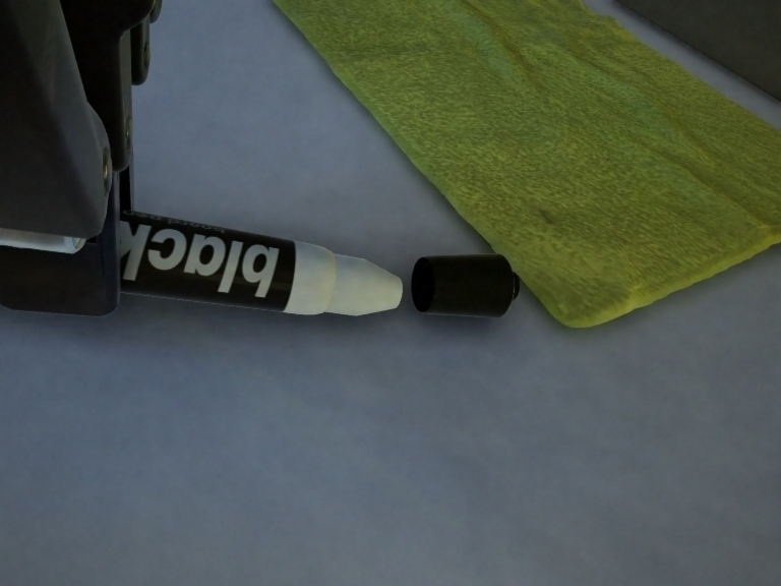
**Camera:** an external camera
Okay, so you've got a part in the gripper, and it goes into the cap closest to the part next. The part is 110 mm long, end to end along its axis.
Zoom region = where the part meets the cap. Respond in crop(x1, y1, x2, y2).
crop(180, 120, 470, 410)
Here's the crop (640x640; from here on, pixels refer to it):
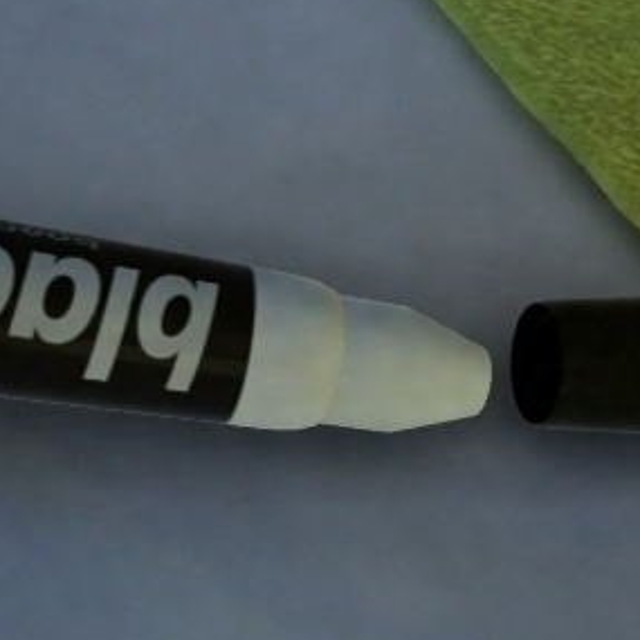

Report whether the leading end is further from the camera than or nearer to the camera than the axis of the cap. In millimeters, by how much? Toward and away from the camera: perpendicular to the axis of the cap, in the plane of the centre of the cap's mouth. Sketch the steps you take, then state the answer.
Leading end at [477, 381], cap at [537, 363]
Gap along the axis ≈ 8.6 mm
Pushed straight in, it lands at [543, 382]
Its miss has a component of 6.9 px nearer to the camera
Scale that way ≈ 3.6 px/mm
Offset = 6.9 / 3.6 = 1.9 mm
=> Nearer, 1.9 mm
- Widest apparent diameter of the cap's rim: 121 px
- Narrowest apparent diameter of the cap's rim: 52 px
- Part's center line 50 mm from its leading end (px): [25, 312]
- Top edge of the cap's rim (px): [537, 302]
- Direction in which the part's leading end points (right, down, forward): [0.92, 0.14, 0.37]
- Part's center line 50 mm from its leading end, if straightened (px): [20, 378]
